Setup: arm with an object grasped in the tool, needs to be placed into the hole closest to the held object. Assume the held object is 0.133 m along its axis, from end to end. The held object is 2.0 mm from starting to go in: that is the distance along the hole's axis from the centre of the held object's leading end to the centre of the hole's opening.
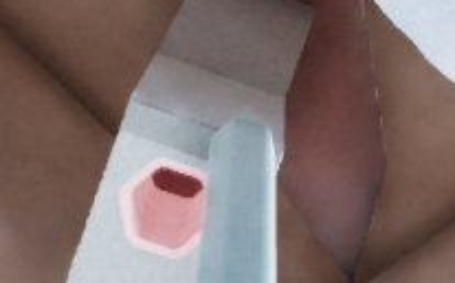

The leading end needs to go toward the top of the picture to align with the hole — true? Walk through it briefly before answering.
Leading end at [243, 147], hole at [168, 208]
Gap along the axis ≈ 2.0 mm
Pushed straight in, it lands at [243, 144]
Its miss has a component of 63.5 px toward the top of the picture
Scale that way ≈ 7.36 px/mm
Offset = 63.5 / 7.36 = 8.6 mm
=> no

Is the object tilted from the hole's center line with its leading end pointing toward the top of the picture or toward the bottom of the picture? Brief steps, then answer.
Leading end at [243, 147]
30 mm back along its center line: [238, 230]
If it were straight, that would be at [236, 194]
The difference has a component of 36.7 px toward the bottom of the picture
At about 8.51 px/mm, that's 36.7 / 8.51 = 4.3 mm
Its back end leans asin(4.3 / 30) = 8° that way, so its leading end points toward the top of the picture
=> up

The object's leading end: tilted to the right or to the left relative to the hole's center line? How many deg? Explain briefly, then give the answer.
Leading end at [243, 147]
30 mm back along its center line: [238, 230]
If it were straight, that would be at [236, 194]
The difference has a component of 2.0 px to the right
At about 8.73 px/mm, that's 2.0 / 8.73 = 0.2 mm
Its back end leans asin(0.2 / 30) = 0° that way
=> 0 degrees

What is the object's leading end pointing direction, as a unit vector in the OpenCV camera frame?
[-0.03, -0.31, 0.95]

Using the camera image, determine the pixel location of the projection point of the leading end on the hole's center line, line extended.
[167, 211]
